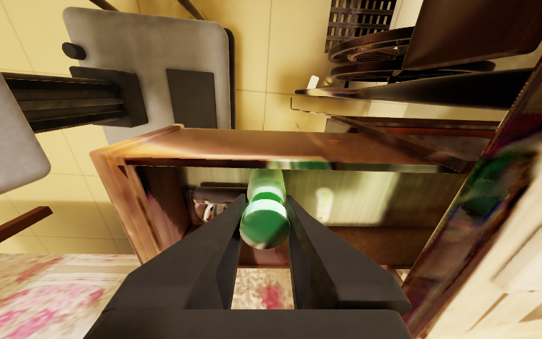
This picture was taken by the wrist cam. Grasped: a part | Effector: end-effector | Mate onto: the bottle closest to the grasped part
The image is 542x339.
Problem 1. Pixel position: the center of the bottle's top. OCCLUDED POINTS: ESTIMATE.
(266, 206)
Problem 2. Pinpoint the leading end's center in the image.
(265, 218)
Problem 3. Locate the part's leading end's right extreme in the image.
(288, 218)
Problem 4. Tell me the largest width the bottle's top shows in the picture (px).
36
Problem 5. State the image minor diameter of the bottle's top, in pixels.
29
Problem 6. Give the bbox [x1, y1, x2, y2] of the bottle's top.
[248, 190, 284, 219]
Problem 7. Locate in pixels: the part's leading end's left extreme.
(242, 218)
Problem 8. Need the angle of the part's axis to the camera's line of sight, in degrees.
38
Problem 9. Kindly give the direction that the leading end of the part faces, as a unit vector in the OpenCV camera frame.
[-0.03, -0.36, 0.93]
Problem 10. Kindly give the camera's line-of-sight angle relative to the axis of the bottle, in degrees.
38
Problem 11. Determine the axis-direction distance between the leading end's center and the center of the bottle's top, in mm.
10.2
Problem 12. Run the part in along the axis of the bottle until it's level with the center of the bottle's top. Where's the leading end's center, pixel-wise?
(265, 208)
